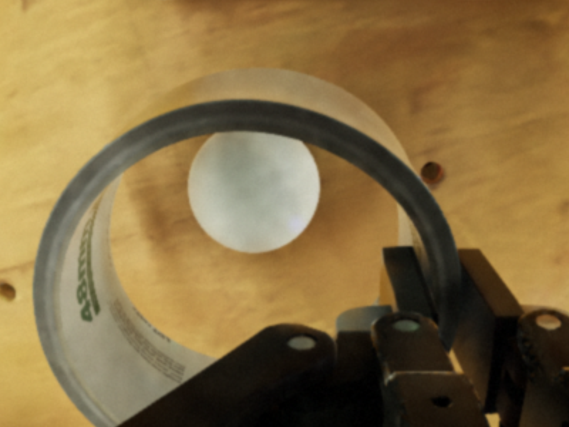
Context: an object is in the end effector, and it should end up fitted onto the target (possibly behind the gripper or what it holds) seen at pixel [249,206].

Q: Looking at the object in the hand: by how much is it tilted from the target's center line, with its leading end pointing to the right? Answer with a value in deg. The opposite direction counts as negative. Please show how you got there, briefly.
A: Leading end at [250, 233]
30 mm back along its center line: [243, 277]
If it were straight, that would be at [242, 277]
The difference has a component of 0.5 px to the right
At about 4.36 px/mm, that's 0.5 / 4.36 = 0.1 mm
Its tail end leans asin(0.1 / 30) = 0° that way
Answer: 0
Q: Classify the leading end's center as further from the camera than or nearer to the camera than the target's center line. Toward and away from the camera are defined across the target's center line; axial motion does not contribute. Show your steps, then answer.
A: Leading end at [250, 233], target at [249, 206]
Gap along the axis ≈ 9.5 mm
Pushed straight on, it lands at [252, 222]
Its miss has a component of 14.9 px further from the camera
Scale that way ≈ 3.41 px/mm
Offset = 14.9 / 3.41 = 4.4 mm
Answer: Further
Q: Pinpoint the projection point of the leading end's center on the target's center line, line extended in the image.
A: [247, 217]
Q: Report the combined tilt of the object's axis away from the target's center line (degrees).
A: 0
